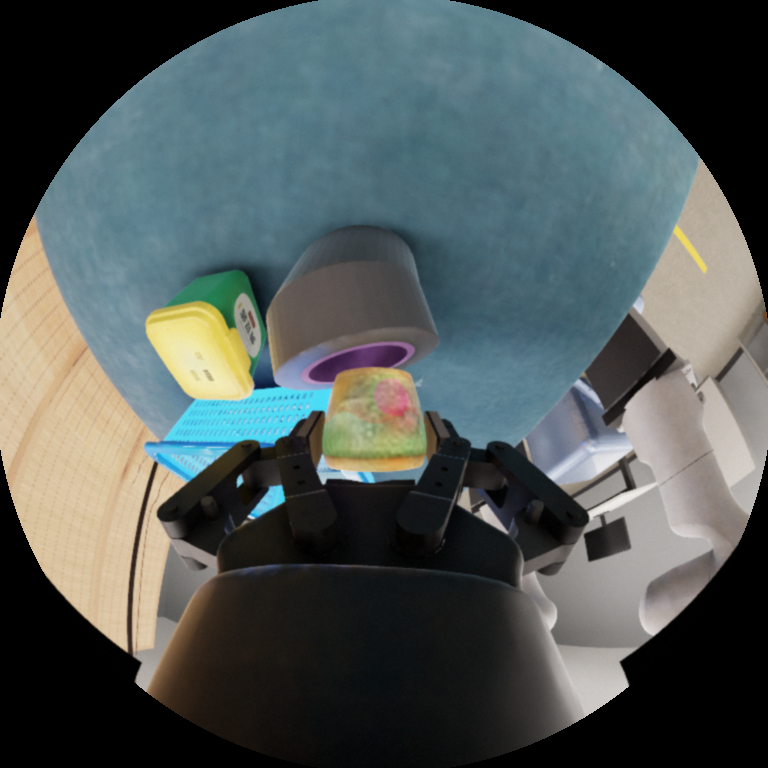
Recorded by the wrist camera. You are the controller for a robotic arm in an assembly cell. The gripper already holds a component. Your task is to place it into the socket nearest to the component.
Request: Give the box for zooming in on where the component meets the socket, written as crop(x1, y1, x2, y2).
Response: crop(310, 310, 500, 500)
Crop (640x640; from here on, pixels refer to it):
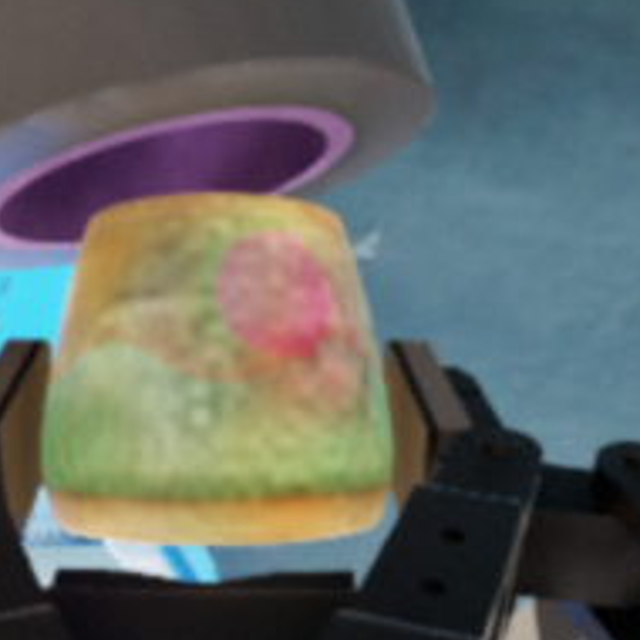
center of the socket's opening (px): (163, 188)
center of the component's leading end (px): (215, 221)
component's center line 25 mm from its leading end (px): (216, 362)
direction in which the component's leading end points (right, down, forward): [-0.01, -0.98, 0.18]
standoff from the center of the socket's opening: 7.4 mm
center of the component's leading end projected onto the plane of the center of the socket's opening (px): (204, 182)

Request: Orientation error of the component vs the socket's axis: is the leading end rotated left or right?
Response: right

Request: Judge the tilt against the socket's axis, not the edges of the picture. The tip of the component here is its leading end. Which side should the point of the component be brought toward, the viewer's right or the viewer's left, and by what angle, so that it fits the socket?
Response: The viewer's left, 14°

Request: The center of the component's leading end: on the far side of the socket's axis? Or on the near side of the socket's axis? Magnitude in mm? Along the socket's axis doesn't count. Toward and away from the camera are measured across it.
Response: Hard to tell from this view: somewhere between 0.0 mm and 10.0 mm to the far side. I'd look again from closer, or from another side.
